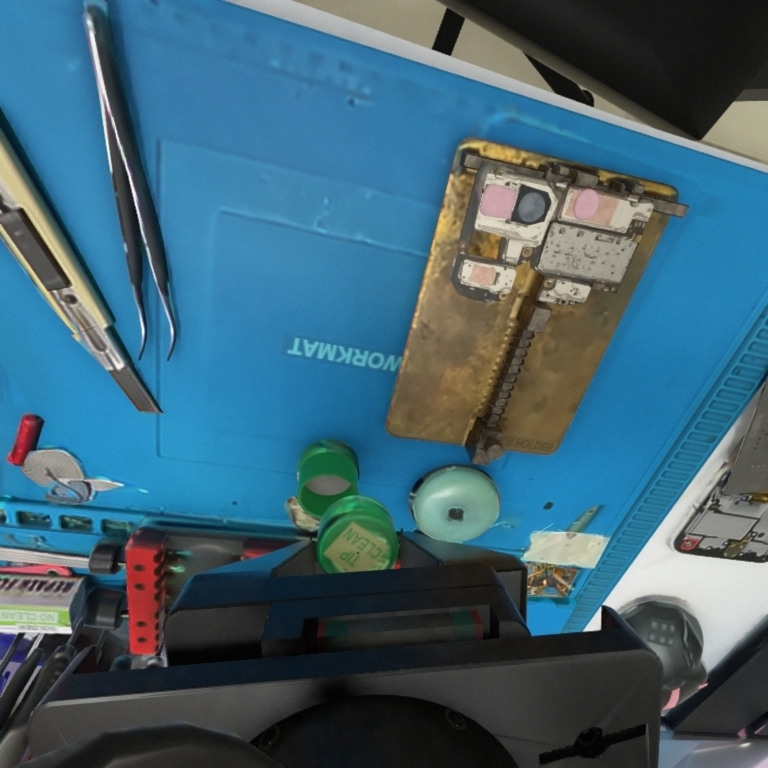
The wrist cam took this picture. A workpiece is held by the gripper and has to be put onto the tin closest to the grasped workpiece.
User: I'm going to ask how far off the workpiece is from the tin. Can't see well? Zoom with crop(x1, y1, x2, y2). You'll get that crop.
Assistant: crop(260, 410, 450, 600)
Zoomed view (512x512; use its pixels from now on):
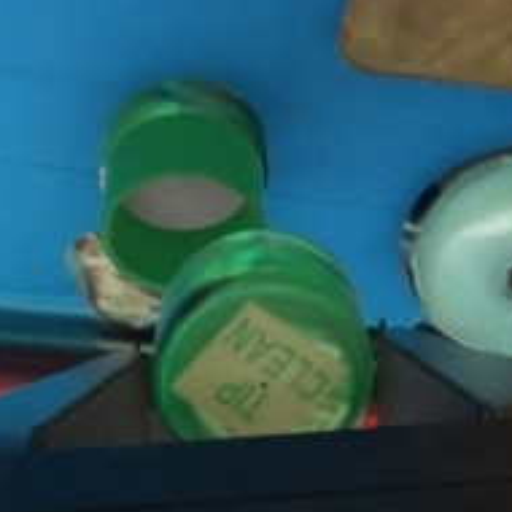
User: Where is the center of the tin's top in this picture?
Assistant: [183, 232]
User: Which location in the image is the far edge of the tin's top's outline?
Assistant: [185, 293]
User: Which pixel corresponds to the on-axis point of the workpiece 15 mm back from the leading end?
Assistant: [263, 378]
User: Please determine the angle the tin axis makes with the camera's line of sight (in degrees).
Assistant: 43°
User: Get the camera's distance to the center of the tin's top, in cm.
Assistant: 20.8 cm
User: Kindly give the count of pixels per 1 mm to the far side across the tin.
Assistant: 4.7
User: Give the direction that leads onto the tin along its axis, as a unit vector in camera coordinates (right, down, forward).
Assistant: [-0.09, -0.50, 0.86]
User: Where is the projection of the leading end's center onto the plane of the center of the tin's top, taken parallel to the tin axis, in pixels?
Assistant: [255, 227]
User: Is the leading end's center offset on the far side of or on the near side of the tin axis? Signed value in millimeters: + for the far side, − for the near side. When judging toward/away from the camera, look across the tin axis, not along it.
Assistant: -0.6
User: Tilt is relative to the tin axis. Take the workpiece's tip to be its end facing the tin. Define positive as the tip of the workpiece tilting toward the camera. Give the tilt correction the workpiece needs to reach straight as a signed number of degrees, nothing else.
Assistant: 22
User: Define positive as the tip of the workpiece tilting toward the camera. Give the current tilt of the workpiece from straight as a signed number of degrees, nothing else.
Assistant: -22
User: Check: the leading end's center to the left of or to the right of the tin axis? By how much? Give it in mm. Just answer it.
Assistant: Right, 11.4 mm
